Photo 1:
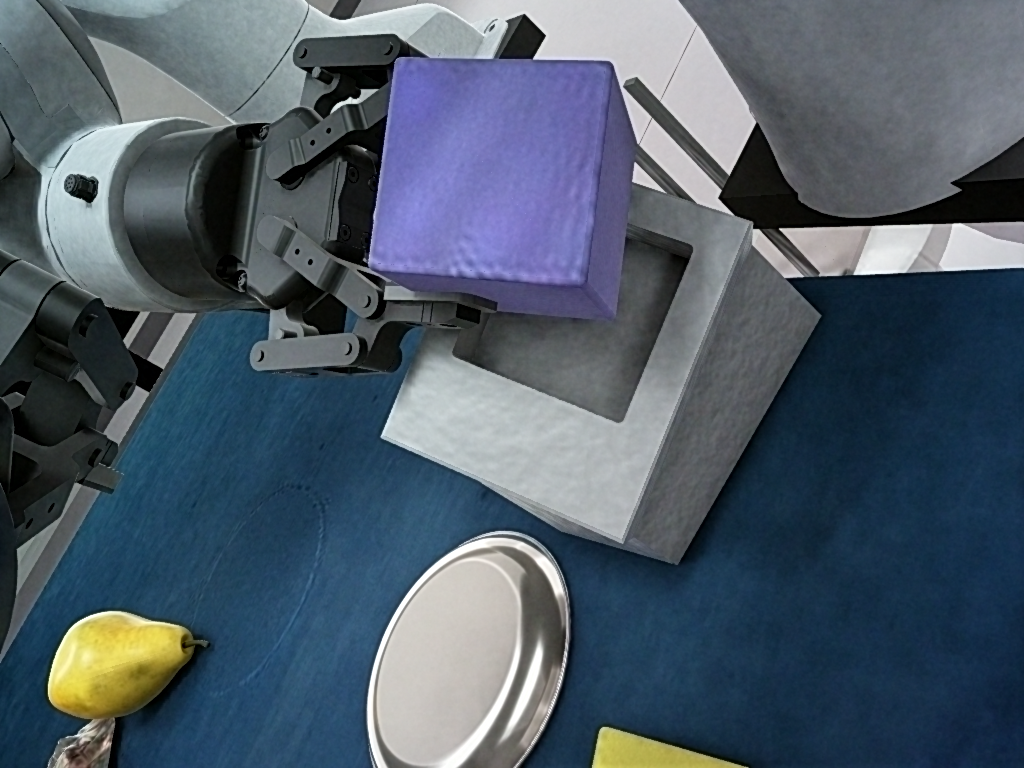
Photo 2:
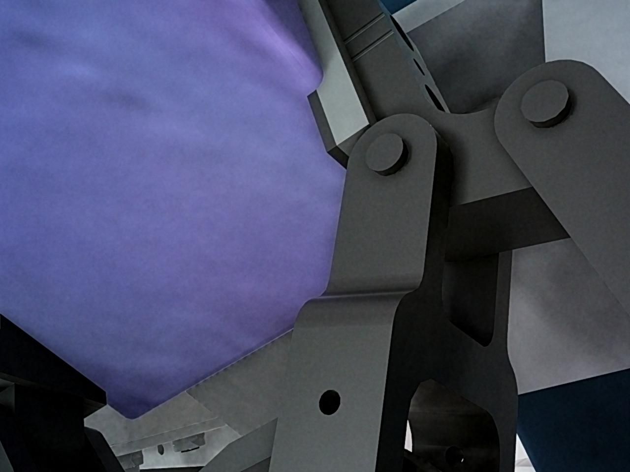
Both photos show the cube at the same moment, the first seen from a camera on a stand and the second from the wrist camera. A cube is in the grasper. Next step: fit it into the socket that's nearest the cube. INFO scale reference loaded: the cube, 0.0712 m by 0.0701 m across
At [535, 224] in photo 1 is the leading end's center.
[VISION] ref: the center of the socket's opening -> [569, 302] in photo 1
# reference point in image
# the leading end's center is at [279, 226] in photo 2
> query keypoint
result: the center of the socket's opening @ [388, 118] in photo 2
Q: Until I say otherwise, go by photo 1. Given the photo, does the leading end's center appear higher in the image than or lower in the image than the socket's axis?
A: Higher
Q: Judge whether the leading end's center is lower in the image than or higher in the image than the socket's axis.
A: Higher
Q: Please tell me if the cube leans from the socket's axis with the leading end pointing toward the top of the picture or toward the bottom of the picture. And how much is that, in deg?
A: Up, 1°
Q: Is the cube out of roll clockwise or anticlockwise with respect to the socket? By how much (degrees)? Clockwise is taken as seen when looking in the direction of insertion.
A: Anticlockwise, 15°
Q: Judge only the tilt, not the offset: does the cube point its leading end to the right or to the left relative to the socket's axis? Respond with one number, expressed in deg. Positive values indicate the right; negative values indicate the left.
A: 0
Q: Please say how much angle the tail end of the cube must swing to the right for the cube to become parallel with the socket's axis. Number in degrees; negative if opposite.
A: 0
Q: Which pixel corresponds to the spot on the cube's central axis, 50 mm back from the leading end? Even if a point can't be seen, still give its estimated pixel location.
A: [504, 187]
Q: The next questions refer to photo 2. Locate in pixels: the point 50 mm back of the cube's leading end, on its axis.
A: [105, 42]
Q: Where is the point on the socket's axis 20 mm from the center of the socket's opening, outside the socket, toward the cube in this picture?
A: [334, 47]
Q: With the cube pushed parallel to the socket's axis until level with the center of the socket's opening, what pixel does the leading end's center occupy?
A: [283, 230]
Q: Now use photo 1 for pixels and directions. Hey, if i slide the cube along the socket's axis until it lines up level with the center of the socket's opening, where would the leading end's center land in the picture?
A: [536, 224]
